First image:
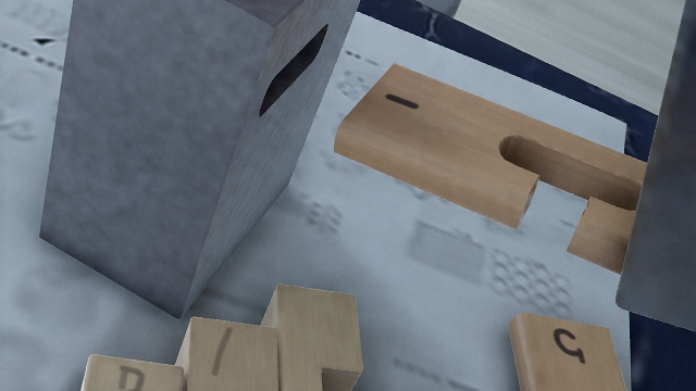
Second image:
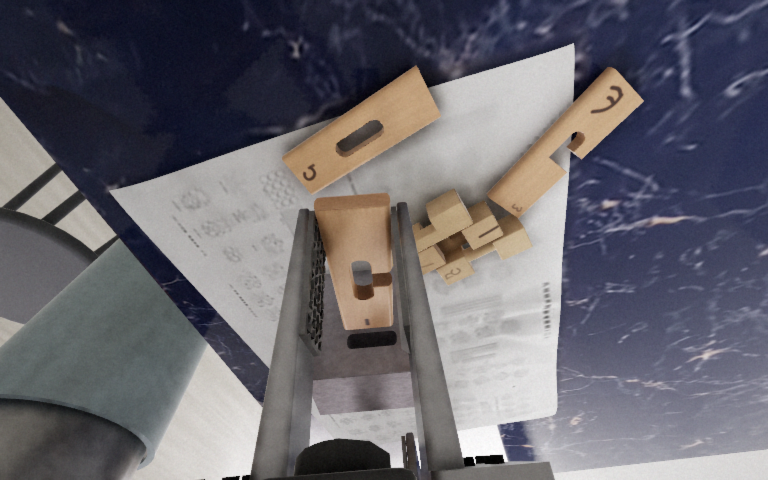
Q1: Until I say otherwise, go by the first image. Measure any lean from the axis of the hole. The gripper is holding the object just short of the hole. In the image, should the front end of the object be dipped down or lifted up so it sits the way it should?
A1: up
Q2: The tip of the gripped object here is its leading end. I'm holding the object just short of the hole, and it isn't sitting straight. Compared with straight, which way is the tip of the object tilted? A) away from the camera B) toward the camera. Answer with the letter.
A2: A
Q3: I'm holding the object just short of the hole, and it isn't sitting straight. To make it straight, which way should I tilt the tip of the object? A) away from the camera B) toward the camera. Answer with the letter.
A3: B
